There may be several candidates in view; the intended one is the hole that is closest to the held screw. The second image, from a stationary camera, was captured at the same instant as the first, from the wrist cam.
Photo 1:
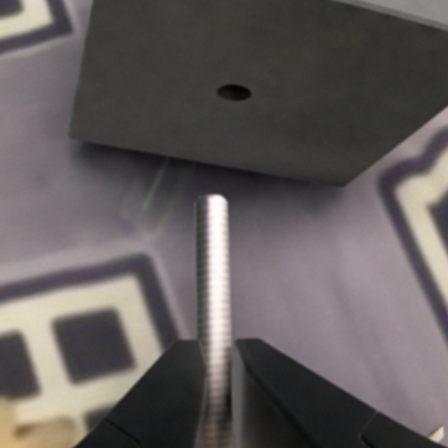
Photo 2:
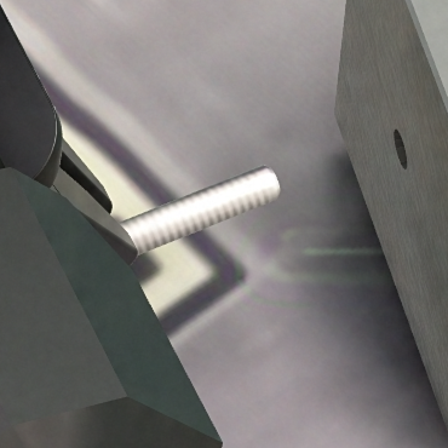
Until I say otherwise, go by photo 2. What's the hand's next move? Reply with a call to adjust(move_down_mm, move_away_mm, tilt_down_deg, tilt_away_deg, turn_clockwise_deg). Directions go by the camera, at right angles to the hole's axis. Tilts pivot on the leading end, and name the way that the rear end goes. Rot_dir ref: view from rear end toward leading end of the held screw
adjust(0.1, -3.6, -8, 2, 0)
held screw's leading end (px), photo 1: (210, 197)
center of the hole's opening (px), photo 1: (234, 93)
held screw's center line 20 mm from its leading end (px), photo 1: (213, 318)
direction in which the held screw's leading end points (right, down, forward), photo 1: [0.00, -0.95, 0.30]
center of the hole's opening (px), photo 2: (400, 149)
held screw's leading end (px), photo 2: (274, 180)
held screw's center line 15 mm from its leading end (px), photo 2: (180, 218)
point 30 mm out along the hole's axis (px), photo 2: (202, 198)
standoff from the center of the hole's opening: 19 mm
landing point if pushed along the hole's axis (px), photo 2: (395, 149)
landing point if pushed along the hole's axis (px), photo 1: (219, 98)

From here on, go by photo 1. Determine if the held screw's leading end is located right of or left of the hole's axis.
left

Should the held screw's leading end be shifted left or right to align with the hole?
right

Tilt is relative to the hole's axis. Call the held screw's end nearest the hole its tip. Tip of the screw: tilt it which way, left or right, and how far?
7° to the right

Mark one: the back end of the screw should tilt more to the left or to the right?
left
